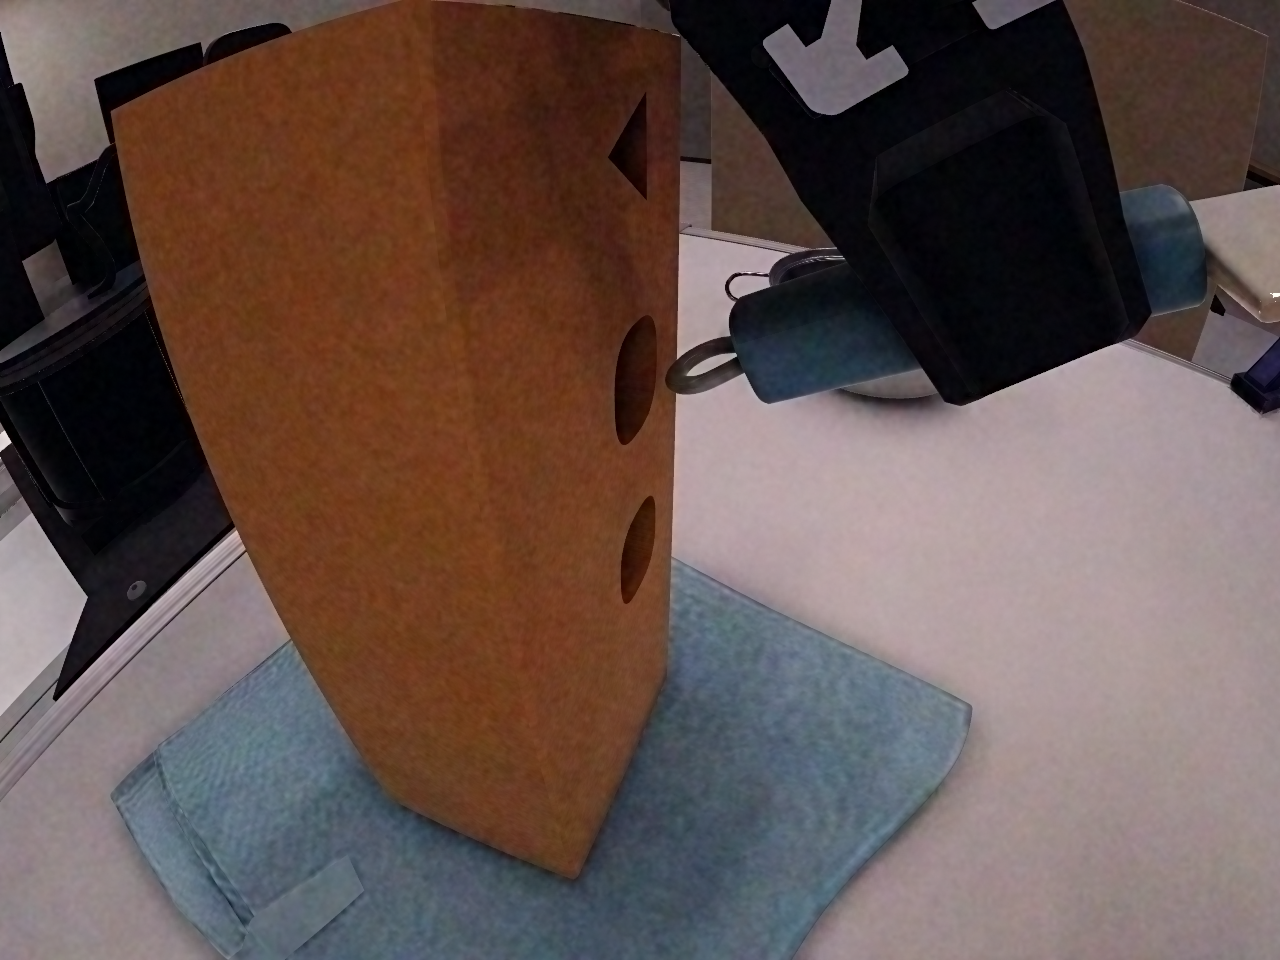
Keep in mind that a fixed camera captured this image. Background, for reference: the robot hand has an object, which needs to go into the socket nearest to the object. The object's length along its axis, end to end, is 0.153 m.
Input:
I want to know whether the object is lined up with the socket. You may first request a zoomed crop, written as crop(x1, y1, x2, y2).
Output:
crop(590, 210, 950, 570)
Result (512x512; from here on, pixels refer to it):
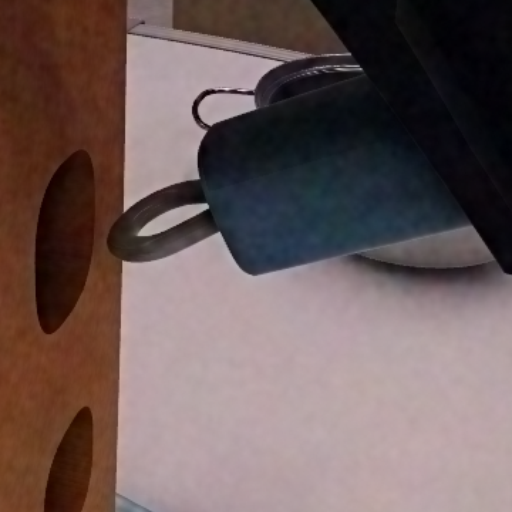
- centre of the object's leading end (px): [111, 235]
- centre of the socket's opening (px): [67, 241]
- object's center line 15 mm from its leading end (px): [252, 195]
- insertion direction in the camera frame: [-0.94, -0.19, 0.28]
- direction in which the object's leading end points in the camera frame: [-0.83, 0.17, 0.52]
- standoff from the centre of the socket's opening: 2.2 mm
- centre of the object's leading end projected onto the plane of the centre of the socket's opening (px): [89, 231]
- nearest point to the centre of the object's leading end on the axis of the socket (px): [90, 244]
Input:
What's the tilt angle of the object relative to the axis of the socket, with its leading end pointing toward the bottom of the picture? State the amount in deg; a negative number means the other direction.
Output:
22
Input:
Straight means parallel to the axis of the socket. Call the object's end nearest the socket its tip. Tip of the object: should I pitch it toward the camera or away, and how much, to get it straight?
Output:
Toward, 14°
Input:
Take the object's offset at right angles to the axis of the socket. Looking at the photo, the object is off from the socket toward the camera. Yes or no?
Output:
No
